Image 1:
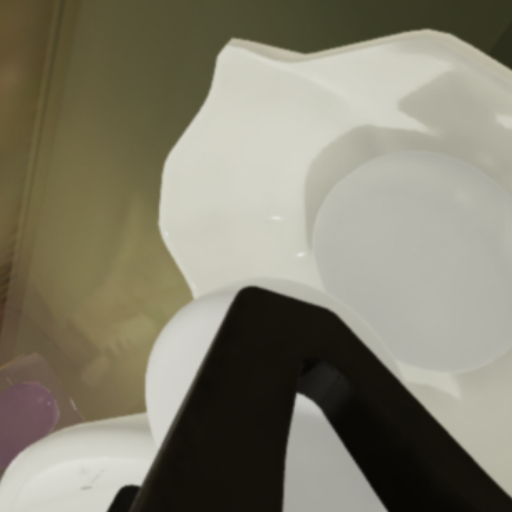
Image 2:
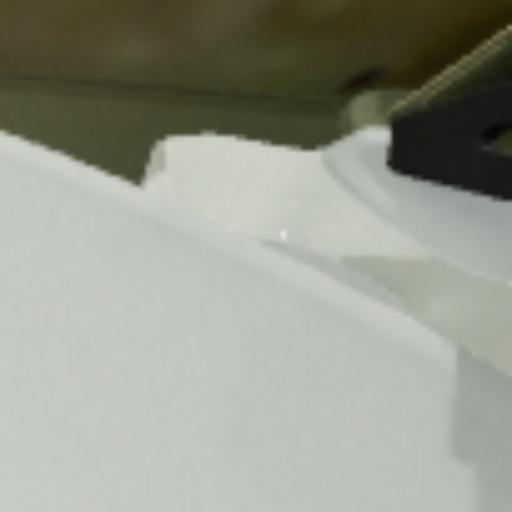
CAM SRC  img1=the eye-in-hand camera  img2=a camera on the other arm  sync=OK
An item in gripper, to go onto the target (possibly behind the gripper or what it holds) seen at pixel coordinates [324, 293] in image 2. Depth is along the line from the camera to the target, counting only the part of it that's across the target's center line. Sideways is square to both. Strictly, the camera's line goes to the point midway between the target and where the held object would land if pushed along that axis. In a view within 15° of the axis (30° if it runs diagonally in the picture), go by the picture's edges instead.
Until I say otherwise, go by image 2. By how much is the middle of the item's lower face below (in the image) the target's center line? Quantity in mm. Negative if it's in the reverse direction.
-4.1
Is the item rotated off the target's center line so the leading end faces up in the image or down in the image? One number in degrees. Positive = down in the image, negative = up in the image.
-7
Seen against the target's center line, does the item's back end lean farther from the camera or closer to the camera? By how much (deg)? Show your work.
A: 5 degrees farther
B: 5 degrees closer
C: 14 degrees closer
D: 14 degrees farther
If it were straight, the item would be seen about 65° from end-on
It's seen about 79° from end-on
Its back end leans 79 - 65 = 14° farther from the camera, so its leading end points closer to the camera
Answer: D
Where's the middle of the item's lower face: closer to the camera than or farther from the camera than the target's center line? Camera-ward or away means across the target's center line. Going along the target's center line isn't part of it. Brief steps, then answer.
Image 2: leading end at (409, 218), target at (324, 293)
Image 1: leading end at (291, 399), target at (403, 281)
Let g be the gap along the axis, d the offset away from image 2's camera, and s the offset downward in image 2
s ≈ -4.1 mm
In image 2 it looks 24.3 mm out along the axis: 0.88 g + 0.47 d = 24.3
In image 1 it looks 26.5 mm out along the axis: 0.67 g - 0.62 d - 0.41 s = 26.5
Solving: g = 31.1 mm, d = -6.5 mm
Answer: Closer
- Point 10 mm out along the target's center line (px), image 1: (376, 309)
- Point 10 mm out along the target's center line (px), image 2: (360, 271)
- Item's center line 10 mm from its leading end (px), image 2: (460, 194)
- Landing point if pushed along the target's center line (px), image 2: (293, 289)
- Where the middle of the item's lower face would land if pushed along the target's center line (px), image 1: (382, 303)
